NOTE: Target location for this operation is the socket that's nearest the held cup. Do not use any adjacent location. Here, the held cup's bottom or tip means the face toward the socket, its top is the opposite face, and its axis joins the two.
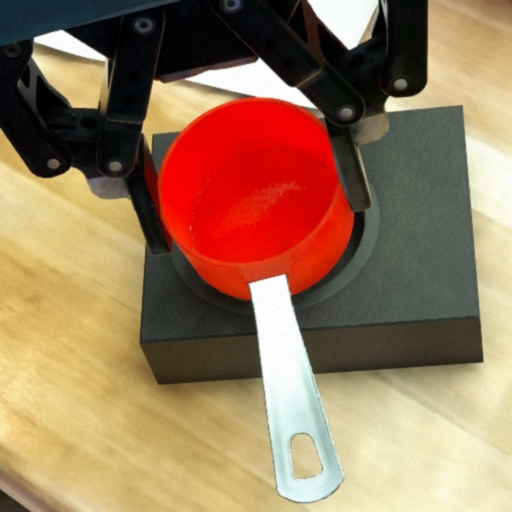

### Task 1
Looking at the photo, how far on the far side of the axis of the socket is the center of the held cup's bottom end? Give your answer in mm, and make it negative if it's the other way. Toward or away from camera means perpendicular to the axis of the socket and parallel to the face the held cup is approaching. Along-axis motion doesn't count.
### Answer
-6.9

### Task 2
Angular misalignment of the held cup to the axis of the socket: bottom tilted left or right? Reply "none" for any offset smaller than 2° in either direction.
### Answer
Right

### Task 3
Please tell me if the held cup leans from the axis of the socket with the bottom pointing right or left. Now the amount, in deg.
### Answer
Right, 5°

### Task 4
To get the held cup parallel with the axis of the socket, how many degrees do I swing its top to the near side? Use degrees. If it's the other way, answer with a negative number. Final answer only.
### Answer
-8

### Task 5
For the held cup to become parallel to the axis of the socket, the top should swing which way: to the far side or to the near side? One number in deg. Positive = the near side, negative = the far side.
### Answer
-8
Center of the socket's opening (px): (273, 223)
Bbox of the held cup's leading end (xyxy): [185, 145, 353, 302]
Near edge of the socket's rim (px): (293, 298)
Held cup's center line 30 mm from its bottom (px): (249, 183)
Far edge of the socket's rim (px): (253, 153)
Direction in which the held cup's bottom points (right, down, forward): [0.22, 0.40, 0.89]
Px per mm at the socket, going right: 2.8
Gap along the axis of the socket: 11.0 mm
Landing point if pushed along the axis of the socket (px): (273, 239)
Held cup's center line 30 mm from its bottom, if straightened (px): (254, 171)
